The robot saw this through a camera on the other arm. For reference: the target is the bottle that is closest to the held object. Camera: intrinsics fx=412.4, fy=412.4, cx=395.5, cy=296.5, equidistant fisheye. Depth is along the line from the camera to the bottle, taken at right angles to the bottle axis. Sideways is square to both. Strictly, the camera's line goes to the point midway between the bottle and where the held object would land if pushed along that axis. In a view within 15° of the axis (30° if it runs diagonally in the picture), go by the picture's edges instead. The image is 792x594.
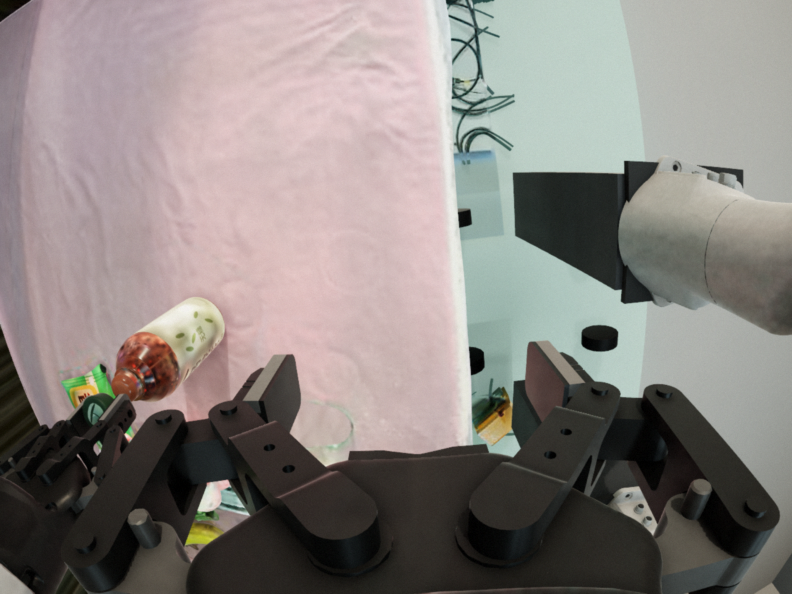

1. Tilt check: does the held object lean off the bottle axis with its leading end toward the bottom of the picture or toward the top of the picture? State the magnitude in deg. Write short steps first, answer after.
Leading end at [107, 410]
10 mm back along its center line: [100, 413]
If it were straight, that would be at [100, 416]
The difference has a component of 2.8 px toward the top of the picture
At about 1.28 px/mm, that's 2.8 / 1.28 = 2.2 mm
Its rear end leans asin(2.2 / 10) = 13° that way, so its leading end points toward the bottom of the picture
So: Down, 13°

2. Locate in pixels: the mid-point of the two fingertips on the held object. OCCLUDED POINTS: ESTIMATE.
[108, 408]

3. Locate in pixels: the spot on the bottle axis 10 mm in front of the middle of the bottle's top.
[114, 397]

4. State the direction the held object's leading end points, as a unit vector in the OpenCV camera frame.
[0.00, -0.03, 1.00]

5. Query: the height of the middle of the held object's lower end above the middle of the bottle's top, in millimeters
23.9 mm

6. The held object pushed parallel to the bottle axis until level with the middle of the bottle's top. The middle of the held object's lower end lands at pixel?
[122, 396]
